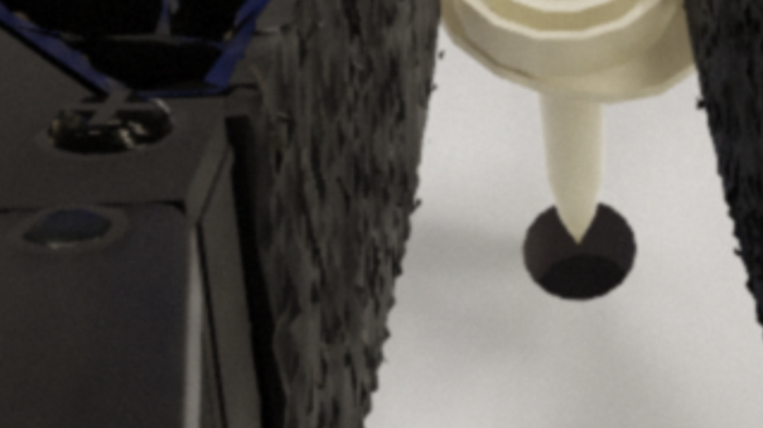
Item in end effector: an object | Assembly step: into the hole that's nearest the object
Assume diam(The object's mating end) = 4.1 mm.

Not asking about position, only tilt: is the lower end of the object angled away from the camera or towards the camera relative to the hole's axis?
towards

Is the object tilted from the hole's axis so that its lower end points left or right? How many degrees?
left, 1.3°
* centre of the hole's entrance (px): (579,249)
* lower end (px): (578,244)
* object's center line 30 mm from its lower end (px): (567,24)
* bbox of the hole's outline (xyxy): [523, 199, 636, 300]

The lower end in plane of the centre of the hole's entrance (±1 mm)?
yes
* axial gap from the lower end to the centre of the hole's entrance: 0.8 mm
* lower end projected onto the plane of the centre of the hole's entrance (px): (578,248)
